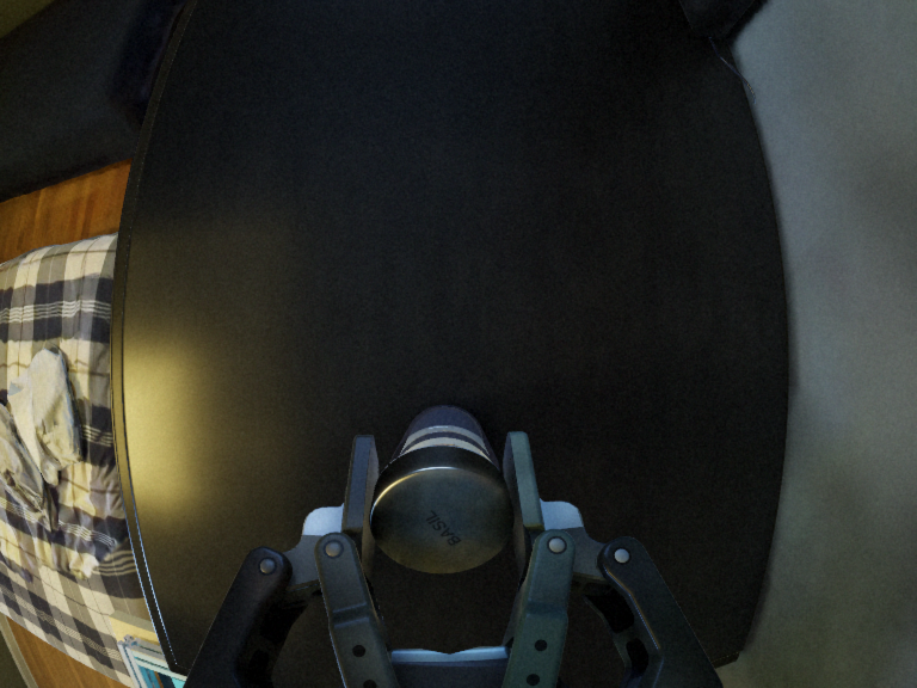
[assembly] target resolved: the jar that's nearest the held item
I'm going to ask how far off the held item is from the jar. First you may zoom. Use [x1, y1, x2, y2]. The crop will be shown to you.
[300, 350, 550, 600]
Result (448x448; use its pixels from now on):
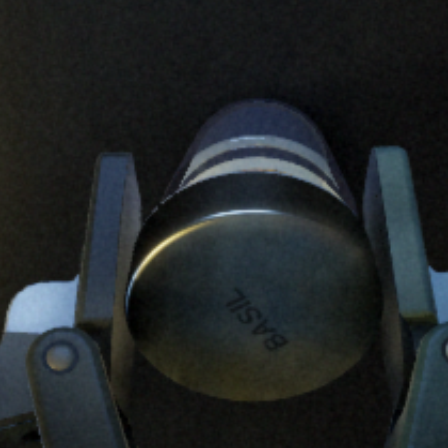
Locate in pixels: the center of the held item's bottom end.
[252, 270]
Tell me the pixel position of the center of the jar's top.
[258, 237]
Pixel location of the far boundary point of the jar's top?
[255, 328]
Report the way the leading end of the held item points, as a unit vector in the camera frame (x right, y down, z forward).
[-0.05, -0.30, 0.95]
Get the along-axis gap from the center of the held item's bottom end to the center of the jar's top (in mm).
20.8 mm
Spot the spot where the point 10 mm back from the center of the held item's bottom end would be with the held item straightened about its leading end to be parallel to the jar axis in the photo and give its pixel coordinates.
[252, 289]
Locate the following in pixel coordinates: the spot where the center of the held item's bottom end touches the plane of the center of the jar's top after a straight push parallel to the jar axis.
[254, 238]
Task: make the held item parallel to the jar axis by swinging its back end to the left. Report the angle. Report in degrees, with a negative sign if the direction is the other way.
2
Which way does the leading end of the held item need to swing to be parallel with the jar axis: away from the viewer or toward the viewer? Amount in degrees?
Away, 19°
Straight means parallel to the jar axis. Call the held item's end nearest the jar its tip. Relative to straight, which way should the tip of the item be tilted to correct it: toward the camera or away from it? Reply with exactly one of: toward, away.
away
